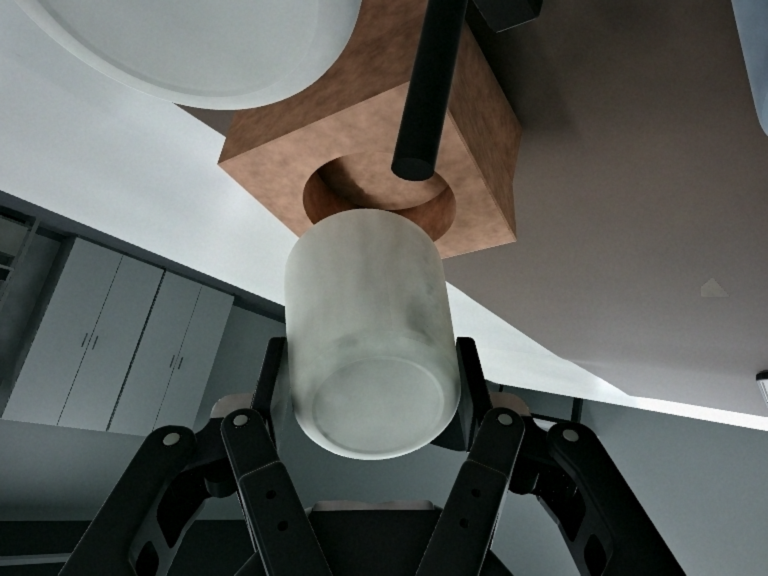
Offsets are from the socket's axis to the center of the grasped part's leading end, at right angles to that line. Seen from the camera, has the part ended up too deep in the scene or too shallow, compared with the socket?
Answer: Too deep

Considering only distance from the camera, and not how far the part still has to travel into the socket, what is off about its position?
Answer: It is too far from the camera

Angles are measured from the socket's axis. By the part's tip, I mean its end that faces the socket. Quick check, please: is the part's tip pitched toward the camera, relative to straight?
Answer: No

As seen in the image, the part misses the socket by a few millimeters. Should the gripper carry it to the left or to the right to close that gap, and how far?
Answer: To the right, 3.3 mm

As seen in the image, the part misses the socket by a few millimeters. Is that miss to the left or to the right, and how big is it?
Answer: To the left, 3.3 mm

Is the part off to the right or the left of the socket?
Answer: It's off to the left.

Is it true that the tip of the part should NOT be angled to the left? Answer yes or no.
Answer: yes
